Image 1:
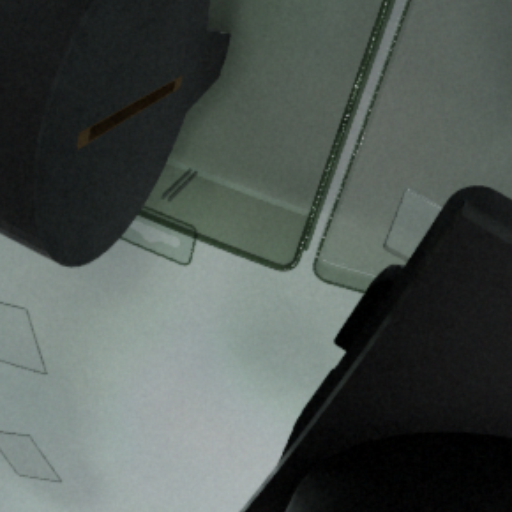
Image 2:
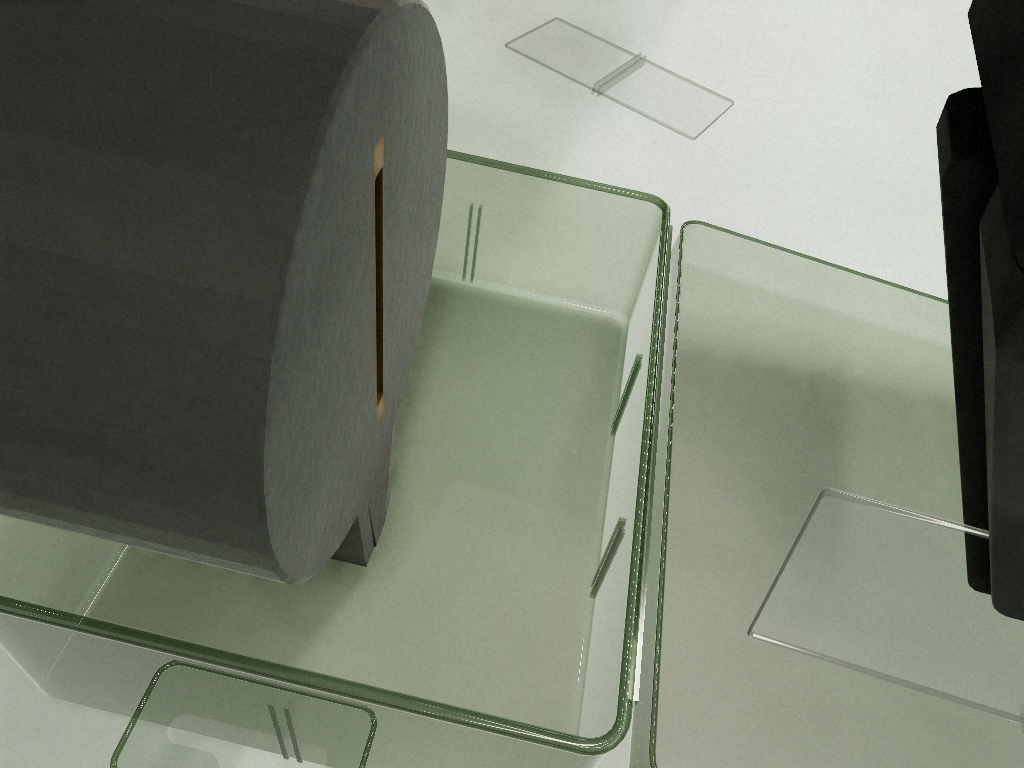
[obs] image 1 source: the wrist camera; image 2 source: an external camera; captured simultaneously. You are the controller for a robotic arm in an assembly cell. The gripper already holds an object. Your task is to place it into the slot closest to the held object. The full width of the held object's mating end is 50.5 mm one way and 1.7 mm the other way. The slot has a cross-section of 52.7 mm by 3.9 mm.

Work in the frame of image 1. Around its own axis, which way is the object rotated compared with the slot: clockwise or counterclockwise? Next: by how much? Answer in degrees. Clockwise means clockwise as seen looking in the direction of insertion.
Clockwise, 1°
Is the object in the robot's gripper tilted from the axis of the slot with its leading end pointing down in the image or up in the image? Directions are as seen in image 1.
Up
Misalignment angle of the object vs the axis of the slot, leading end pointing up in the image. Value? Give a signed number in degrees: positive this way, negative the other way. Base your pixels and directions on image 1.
10
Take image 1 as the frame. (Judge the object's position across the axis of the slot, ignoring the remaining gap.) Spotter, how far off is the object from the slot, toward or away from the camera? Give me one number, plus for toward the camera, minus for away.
-32 mm
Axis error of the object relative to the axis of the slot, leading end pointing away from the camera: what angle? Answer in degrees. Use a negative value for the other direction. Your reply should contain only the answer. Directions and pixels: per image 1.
3
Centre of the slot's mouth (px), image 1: (137, 106)
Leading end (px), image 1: (395, 213)
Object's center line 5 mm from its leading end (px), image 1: (409, 221)
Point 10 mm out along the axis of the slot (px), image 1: (168, 118)
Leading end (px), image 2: (779, 570)
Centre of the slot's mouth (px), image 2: (379, 303)
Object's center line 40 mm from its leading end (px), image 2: (1017, 641)
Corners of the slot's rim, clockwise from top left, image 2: (382, 166), (382, 394), (377, 408), (374, 180)
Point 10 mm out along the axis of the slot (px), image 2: (435, 316)
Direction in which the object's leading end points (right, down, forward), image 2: [-0.94, -0.25, 0.22]
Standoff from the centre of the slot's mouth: 80 mm
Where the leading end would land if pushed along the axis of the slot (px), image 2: (353, 471)
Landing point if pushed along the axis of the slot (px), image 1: (166, 129)
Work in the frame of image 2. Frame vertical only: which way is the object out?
Toward the bottom
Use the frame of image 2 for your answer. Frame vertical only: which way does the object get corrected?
Toward the top
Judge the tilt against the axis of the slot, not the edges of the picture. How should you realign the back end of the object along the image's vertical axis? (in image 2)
Tilt it up
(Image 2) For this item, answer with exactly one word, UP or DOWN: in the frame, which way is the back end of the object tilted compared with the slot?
DOWN
